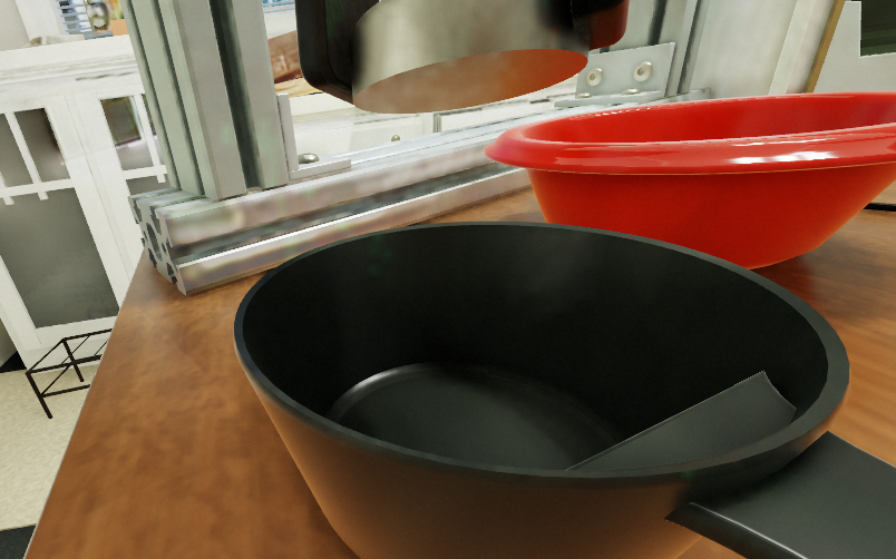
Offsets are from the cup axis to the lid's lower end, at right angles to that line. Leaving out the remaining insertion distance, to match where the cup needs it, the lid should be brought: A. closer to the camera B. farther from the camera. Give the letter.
A

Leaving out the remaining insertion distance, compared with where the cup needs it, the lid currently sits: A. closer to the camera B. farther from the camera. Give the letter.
B

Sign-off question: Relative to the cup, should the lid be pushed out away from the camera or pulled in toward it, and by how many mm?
In toward the camera, 17.6 mm

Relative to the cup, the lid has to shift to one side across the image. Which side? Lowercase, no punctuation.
right

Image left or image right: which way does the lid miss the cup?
Image left

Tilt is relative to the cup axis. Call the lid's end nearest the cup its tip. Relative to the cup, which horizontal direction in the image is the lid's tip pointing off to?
Right

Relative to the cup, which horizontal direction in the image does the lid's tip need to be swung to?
Left

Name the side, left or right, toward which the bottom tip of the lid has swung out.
right

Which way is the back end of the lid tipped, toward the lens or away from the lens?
Away from the lens
